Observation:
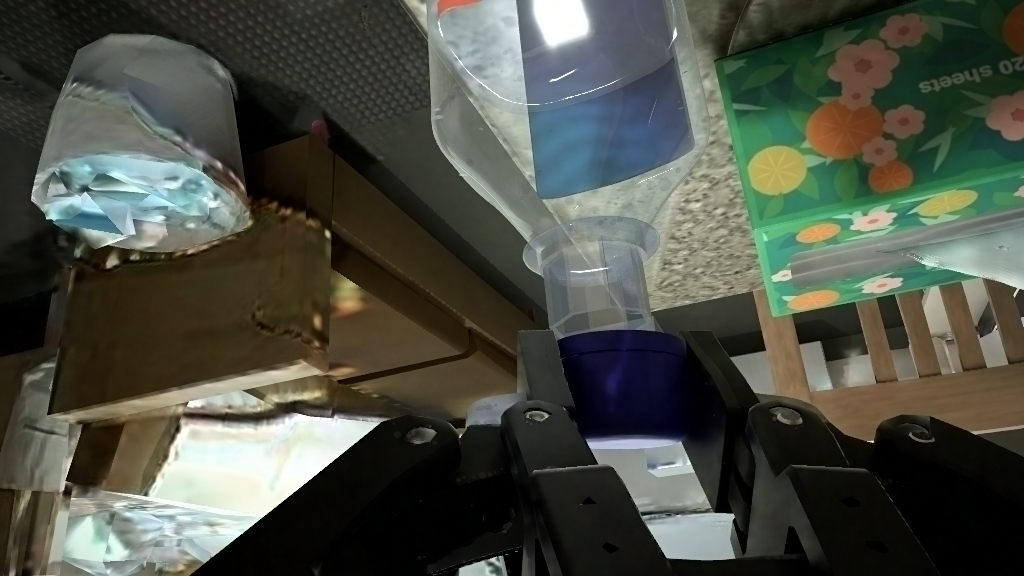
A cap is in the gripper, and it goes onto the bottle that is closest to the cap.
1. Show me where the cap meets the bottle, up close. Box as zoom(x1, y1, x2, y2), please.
zoom(480, 260, 730, 510)
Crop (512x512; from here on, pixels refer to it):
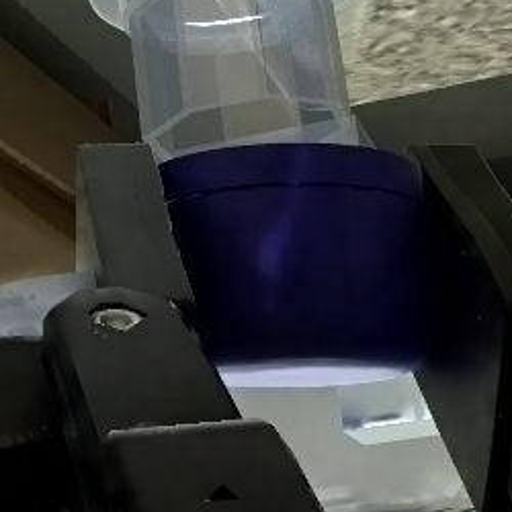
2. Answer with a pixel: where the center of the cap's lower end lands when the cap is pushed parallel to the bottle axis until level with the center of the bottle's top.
(270, 107)
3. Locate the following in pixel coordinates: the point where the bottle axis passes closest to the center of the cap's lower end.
(257, 201)
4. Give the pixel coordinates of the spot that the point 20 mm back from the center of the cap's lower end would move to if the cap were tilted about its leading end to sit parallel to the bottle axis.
(307, 365)
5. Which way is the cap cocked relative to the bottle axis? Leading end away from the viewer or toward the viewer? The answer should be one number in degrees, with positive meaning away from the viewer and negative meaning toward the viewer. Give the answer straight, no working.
-5
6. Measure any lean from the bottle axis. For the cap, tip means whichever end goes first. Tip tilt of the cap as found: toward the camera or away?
As found, the tip is tilted 5° toward the camera.
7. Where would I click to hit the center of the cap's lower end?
(280, 177)
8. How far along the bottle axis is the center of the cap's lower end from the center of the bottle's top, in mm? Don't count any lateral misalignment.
8 mm
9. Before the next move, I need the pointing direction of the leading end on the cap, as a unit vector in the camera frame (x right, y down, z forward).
[0.00, -0.95, 0.31]
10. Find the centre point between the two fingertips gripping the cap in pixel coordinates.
(267, 238)
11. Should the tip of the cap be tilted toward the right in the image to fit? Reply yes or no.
no
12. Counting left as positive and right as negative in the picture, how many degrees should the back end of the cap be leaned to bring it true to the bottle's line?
-5°
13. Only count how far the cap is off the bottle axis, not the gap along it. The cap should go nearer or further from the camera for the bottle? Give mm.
Further, 7 mm.
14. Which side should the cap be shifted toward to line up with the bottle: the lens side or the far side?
the far side
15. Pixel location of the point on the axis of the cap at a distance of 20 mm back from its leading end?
(288, 369)
